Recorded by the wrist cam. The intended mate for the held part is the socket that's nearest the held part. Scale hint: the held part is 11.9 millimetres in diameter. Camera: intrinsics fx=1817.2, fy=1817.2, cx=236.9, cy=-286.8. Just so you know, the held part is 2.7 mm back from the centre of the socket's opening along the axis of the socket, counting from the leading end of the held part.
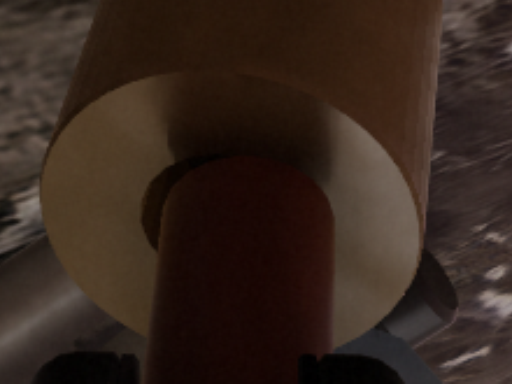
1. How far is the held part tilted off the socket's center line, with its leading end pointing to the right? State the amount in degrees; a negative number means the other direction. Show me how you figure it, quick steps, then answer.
Leading end at (249, 209)
10 mm back along its center line: (241, 319)
If it were straight, that would be at (226, 316)
The difference has a component of 15.1 px to the right
At about 15.43 px/mm, that's 15.1 / 15.43 = 1.0 mm
Its tail end leans asin(1.0 / 10) = 6° that way, so its leading end points to the left
Answer: -6

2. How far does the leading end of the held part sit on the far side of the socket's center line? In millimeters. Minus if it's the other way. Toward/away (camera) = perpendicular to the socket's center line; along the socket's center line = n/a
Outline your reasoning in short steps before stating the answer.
Leading end at (249, 209), socket at (227, 223)
Gap along the axis ≈ 2.7 mm
Pushed straight in, it lands at (254, 182)
Its miss has a component of 45.5 px nearer to the camera
Scale that way ≈ 10.45 px/mm
Offset = 45.5 / 10.45 = 4.4 mm
Answer: -4.4

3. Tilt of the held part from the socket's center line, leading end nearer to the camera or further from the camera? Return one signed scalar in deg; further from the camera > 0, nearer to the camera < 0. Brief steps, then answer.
If it were straight, the held part would be seen about 44° from end-on
It's seen about 44° from end-on
Its tail end leans 44 - 44 = 0°
Answer: 0

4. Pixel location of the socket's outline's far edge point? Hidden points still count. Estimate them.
(214, 286)
